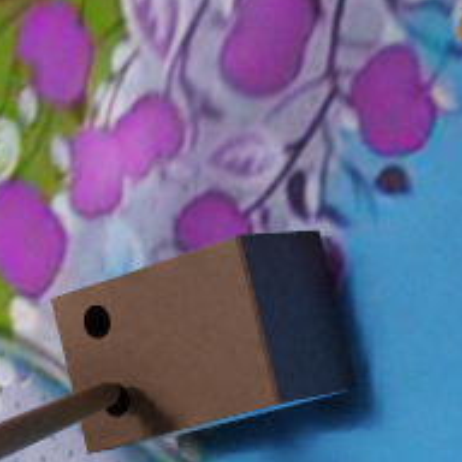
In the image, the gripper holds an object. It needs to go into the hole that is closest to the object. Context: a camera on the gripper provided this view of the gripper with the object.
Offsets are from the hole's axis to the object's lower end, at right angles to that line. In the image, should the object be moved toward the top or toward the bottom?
Bottom

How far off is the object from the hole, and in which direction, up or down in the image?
1.8 mm up

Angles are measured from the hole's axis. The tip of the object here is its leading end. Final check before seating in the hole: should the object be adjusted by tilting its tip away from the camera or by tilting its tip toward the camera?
It should be adjusted by tilting its tip 11° toward the camera.

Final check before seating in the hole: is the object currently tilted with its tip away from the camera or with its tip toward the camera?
It is tilted with its tip 11° away from the camera.

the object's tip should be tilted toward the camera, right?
yes

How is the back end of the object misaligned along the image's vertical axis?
Tilted down

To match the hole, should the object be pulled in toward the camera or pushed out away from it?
Pushed out
